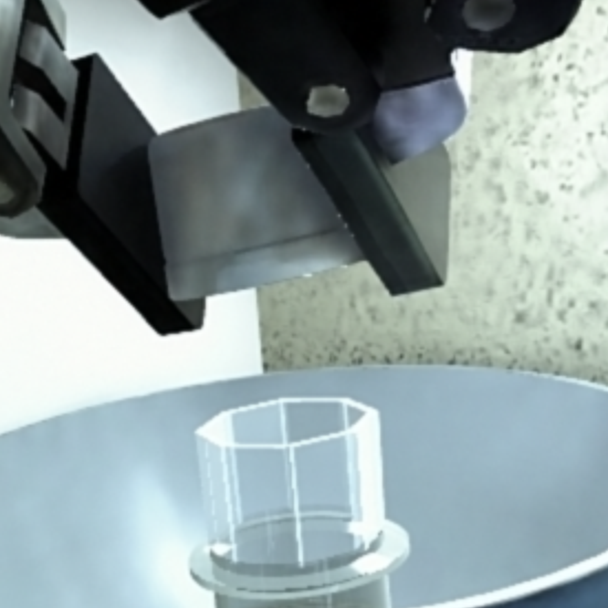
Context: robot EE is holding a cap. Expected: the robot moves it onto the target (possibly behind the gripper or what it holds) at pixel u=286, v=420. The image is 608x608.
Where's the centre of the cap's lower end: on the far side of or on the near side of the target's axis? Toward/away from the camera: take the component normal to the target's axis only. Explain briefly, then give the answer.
Bottom at (280, 275), target at (286, 420)
Gap along the axis ≈ 20.4 mm
Pushed straight on, it lands at (292, 416)
Its miss has a component of 3.5 px to the far side
Scale that way ≈ 1.78 px/mm
Offset = 3.5 / 1.78 = 2.0 mm
=> Far side

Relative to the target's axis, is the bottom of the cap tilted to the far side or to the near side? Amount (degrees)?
5° to the near side

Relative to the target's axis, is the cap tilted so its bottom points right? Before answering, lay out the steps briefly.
Bottom at (280, 275)
20 mm back along its center line: (255, 125)
If it were straight, that would be at (268, 122)
The difference has a component of 13.8 px left
At about 7.51 px/mm, that's 13.8 / 7.51 = 1.8 mm
Its back end leans asin(1.8 / 20) = 5° that way, so its bottom points right
=> Yes

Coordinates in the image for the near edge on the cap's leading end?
(280, 283)

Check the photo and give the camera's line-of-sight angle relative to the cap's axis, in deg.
87

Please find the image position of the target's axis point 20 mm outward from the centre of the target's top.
(274, 280)

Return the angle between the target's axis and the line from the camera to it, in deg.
75
